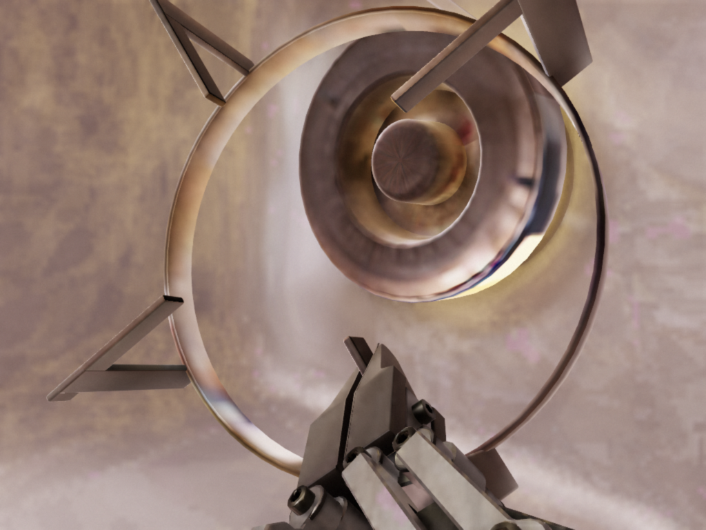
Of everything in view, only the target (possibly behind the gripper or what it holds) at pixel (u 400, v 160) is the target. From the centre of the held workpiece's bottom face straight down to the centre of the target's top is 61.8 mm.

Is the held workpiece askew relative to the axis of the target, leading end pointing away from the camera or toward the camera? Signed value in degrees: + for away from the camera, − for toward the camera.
+9
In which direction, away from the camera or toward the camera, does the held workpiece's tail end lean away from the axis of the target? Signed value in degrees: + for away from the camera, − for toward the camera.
-9
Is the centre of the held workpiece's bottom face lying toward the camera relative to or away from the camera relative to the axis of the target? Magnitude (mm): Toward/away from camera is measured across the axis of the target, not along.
Toward, 24.4 mm
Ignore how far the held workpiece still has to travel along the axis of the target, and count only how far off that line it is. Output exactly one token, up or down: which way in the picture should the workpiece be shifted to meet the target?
up
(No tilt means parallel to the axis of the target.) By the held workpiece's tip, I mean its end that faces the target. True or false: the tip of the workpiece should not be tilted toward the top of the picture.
False
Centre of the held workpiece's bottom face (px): (364, 243)
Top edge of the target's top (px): (405, 44)
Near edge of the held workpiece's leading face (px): (607, 270)
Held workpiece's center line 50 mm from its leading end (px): (299, 217)
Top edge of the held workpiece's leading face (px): (393, 26)
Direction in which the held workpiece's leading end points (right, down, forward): [0.45, 0.14, 0.88]
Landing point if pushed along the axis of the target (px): (440, 238)
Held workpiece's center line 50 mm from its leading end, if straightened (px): (278, 249)
